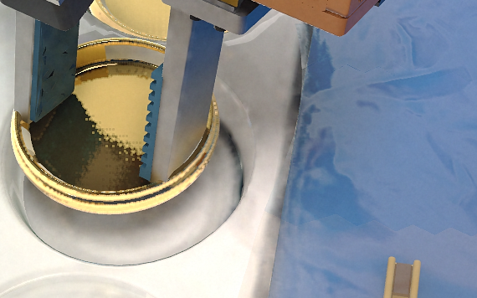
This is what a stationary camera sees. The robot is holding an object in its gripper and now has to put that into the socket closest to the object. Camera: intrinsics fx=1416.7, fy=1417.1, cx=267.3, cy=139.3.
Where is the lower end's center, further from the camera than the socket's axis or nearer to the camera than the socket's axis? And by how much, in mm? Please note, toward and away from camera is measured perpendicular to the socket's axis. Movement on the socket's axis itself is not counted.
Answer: Further, 4.9 mm

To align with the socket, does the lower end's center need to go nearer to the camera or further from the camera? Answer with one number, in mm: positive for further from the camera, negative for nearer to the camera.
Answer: -4.9

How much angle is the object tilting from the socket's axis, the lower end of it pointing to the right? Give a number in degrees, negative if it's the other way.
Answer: 0

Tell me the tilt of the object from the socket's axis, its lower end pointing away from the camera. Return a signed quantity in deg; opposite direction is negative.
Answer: -1

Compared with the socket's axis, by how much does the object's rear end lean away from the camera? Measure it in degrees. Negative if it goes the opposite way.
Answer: 1

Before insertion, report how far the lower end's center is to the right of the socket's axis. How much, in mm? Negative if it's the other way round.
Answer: -2.5

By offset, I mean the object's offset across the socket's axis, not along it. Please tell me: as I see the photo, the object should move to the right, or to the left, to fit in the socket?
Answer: To the right

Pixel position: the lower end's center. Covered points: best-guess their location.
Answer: (116, 133)

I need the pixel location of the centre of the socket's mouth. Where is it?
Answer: (127, 151)

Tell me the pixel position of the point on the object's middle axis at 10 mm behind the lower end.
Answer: (114, 114)

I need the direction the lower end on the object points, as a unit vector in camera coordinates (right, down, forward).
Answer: [0.00, 0.60, 0.80]

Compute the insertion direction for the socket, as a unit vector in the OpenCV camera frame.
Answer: [0.00, 0.58, 0.81]

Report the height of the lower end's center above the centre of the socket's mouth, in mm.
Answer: 3.8 mm

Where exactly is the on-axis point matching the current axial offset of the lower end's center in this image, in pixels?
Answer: (126, 144)

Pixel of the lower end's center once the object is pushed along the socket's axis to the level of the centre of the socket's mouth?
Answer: (117, 140)

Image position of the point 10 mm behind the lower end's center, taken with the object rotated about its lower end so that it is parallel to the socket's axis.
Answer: (114, 114)
